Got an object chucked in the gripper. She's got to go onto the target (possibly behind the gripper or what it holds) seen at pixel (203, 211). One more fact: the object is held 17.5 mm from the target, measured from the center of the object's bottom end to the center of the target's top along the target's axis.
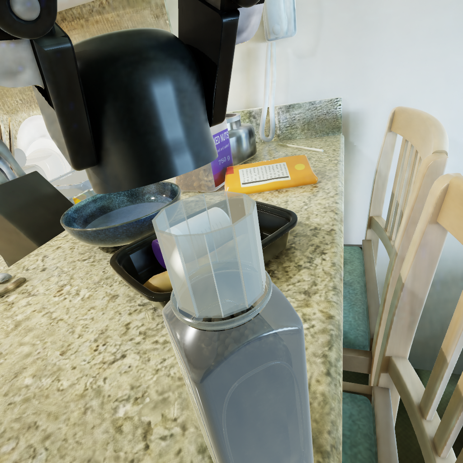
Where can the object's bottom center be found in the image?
(157, 171)

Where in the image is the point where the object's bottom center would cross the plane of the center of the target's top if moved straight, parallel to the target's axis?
(169, 214)

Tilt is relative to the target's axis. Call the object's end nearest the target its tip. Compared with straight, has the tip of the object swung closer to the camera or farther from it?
closer

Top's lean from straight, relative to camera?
6° away from the camera.

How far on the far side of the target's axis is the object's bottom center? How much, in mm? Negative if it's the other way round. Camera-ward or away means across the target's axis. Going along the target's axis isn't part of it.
5

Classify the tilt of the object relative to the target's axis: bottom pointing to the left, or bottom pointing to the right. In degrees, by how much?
4° right

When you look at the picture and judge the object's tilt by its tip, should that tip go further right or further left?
The tip should go further left.

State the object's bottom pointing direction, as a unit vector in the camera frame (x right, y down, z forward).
[0.24, 0.90, 0.36]
